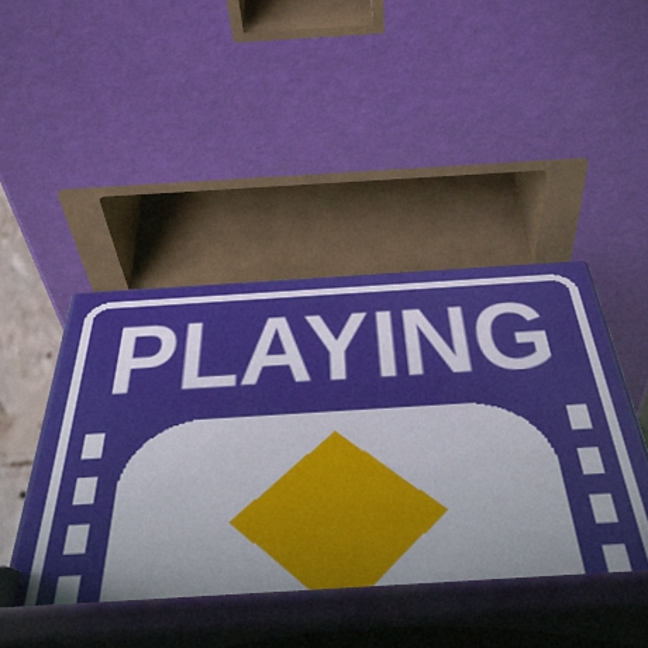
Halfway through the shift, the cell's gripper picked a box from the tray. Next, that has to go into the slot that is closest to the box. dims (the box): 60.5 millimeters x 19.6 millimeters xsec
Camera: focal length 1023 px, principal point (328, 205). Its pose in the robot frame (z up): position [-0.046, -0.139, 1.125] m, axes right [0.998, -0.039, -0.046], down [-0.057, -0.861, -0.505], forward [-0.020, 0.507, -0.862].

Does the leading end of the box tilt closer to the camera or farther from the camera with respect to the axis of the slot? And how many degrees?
7.1° farther

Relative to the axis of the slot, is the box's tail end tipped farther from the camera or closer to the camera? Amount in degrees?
7.1° closer

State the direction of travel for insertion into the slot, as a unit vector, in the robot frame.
[0.00, 0.98, -0.21]

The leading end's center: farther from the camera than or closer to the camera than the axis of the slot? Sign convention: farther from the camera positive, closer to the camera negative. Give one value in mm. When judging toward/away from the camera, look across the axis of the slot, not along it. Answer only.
-11.1

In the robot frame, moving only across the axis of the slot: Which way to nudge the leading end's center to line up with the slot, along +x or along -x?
-x

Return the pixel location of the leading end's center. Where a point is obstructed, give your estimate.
(333, 331)

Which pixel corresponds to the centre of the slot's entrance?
(326, 235)

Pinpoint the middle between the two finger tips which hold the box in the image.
(346, 639)

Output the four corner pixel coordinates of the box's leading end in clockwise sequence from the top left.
(70, 290), (588, 256), (572, 368), (104, 397)

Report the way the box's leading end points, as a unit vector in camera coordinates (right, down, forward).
[-0.03, -0.65, 0.76]

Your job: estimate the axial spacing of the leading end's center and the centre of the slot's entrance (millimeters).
25.2

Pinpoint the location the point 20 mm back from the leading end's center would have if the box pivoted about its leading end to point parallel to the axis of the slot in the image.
(338, 480)

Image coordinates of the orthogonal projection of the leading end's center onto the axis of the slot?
(331, 380)
